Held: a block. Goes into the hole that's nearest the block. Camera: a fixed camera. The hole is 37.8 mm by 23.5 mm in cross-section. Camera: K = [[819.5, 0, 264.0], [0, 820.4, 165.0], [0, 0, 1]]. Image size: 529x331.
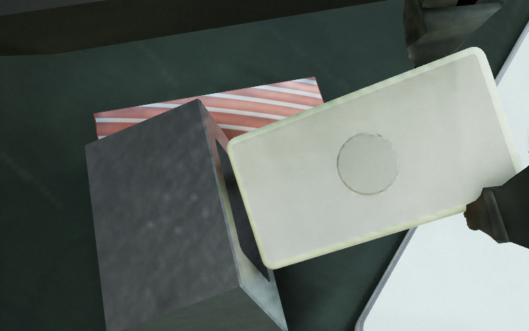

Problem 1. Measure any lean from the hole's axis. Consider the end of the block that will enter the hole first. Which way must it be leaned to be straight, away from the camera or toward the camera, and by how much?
Toward the camera, 8°

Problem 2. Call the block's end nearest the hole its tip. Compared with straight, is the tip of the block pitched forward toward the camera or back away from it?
The tip is pitched back away from the camera.

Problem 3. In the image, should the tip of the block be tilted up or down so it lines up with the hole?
down

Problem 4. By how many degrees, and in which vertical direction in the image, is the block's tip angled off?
3° up

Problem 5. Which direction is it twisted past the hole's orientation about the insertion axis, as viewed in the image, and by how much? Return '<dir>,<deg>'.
counterclockwise,29

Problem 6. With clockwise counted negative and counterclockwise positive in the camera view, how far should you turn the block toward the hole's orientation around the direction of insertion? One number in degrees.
-29°

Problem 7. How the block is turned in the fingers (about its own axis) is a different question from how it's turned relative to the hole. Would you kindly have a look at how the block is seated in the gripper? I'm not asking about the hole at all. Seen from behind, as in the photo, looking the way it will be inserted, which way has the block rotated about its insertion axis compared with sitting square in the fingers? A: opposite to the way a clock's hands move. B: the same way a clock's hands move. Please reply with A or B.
A

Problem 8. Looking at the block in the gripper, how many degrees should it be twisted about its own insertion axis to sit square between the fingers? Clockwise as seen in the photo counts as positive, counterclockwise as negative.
13°

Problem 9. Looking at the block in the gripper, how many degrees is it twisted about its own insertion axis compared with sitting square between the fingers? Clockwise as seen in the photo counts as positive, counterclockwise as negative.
-13°
